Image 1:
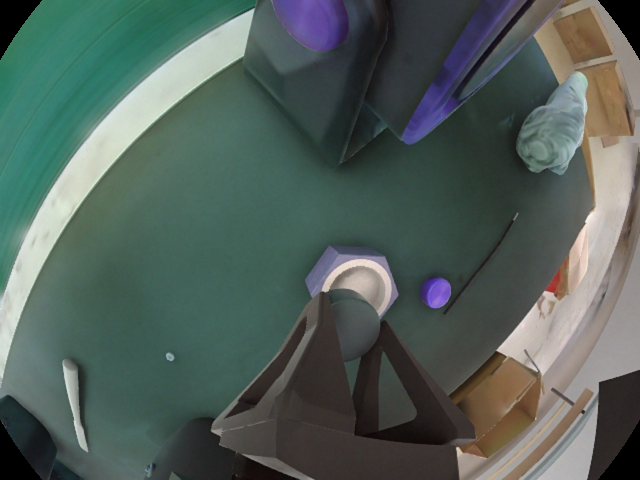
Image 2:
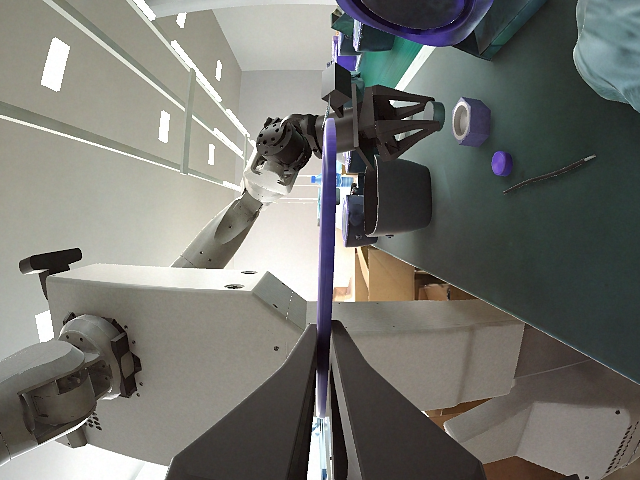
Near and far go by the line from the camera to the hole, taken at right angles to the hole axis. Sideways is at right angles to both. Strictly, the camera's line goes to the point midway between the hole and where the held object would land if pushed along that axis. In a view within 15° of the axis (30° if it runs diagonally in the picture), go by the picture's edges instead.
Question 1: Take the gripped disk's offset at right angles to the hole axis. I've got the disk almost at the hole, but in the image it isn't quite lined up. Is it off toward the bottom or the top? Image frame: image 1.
bottom
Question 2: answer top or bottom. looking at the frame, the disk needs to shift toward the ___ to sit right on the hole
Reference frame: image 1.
top
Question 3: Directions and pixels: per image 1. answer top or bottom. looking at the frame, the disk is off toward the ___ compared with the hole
bottom
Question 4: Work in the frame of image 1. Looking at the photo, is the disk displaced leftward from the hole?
Yes
